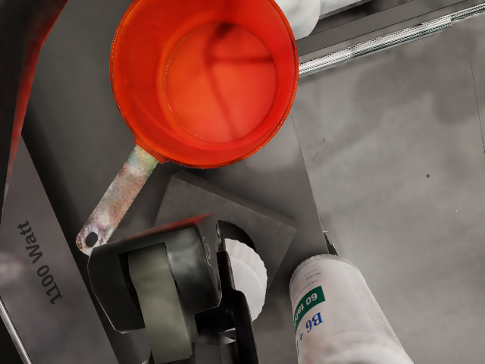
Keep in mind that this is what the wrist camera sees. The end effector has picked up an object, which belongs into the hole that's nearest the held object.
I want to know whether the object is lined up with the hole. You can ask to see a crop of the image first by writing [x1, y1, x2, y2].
[120, 190, 290, 360]
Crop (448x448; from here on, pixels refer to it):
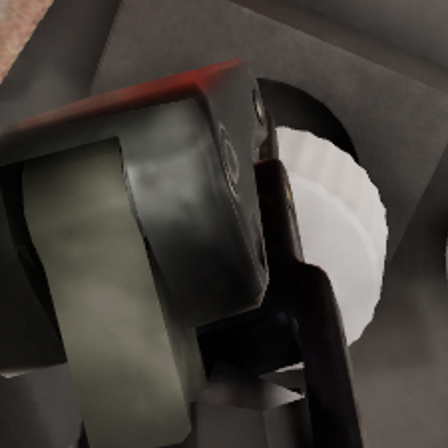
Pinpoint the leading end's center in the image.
(279, 225)
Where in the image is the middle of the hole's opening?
(256, 176)
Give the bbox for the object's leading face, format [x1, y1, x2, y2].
[174, 125, 387, 317]
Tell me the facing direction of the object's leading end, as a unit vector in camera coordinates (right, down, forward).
[0.12, -0.26, 0.96]
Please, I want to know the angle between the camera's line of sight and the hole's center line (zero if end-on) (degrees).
29
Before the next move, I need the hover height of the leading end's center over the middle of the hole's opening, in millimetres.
12.0
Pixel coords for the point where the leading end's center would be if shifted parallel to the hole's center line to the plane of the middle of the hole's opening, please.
(286, 200)
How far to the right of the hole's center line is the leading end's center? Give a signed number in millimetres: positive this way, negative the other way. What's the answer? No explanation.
+9.1
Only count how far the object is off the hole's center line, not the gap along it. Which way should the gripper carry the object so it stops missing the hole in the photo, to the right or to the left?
It should carry it to the left.
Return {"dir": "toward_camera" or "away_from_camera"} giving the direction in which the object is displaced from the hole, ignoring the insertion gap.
{"dir": "away_from_camera"}
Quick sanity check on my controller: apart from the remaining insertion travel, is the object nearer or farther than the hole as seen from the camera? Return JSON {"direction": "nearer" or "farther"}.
{"direction": "farther"}
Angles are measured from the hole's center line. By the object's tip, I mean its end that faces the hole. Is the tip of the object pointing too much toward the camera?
Yes
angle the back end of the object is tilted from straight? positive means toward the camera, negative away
-3°
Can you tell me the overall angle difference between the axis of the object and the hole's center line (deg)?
3
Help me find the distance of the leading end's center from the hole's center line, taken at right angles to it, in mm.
9.7
